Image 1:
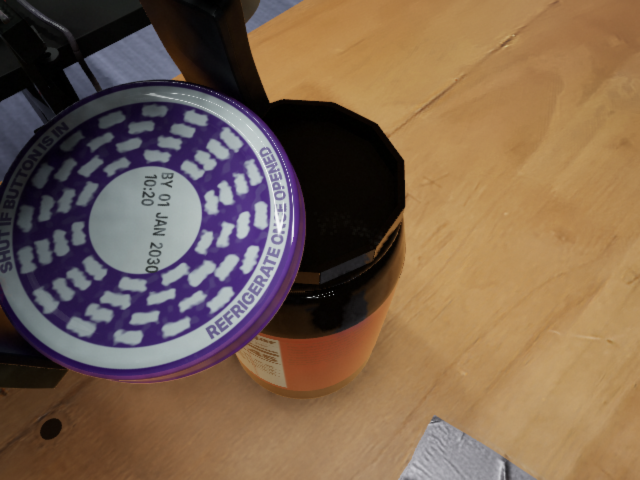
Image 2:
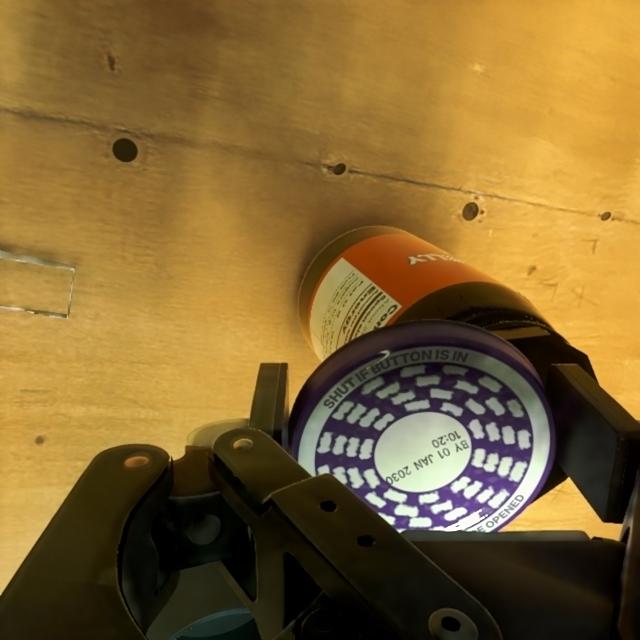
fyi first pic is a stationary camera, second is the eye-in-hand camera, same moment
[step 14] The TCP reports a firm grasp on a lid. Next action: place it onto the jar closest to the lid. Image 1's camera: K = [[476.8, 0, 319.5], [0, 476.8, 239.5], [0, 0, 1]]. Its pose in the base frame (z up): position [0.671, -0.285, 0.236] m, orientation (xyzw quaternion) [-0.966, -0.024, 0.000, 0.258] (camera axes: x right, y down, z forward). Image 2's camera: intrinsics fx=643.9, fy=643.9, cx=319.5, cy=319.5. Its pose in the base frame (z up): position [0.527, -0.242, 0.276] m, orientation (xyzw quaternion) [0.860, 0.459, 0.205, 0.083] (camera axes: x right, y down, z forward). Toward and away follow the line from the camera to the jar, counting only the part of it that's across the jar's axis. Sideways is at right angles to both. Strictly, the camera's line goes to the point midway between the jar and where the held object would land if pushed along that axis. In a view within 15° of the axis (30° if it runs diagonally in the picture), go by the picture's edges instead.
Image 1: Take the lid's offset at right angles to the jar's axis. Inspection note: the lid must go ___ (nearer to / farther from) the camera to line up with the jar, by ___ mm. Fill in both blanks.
Farther from, 16.0 mm
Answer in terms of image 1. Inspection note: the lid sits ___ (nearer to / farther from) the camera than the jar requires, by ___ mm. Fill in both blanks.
Nearer to, 16.0 mm
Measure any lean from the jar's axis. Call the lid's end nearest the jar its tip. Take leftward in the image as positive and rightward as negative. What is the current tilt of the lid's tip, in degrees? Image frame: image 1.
-7°
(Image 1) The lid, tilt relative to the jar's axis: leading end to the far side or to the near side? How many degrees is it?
Far side, 13°
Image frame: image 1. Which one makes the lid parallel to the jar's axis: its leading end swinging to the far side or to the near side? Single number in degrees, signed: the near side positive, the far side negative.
13
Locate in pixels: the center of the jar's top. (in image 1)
(298, 176)
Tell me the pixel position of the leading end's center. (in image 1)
(157, 228)
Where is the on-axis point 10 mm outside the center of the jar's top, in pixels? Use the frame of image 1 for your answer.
(297, 152)
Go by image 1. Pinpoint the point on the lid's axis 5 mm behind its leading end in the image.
(148, 221)
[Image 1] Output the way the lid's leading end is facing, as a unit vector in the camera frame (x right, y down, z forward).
[0.04, 0.27, 0.96]
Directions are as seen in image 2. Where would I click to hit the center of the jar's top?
(515, 428)
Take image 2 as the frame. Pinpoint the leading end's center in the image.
(417, 436)
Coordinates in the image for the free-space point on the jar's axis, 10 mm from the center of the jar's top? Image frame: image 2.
(534, 445)
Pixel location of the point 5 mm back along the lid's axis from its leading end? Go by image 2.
(421, 448)
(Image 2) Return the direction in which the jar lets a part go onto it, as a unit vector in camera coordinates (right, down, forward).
[-0.28, -0.33, 0.90]
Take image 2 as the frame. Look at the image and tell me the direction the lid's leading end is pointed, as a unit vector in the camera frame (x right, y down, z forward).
[-0.04, -0.43, 0.90]
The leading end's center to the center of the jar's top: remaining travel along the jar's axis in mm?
14.0 mm
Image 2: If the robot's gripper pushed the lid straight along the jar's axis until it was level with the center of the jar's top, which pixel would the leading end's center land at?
(396, 411)
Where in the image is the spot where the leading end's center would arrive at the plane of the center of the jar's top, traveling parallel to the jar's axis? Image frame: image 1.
(173, 257)
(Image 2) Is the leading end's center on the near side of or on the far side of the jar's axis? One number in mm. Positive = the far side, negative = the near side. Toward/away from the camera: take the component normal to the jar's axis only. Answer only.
-34.5
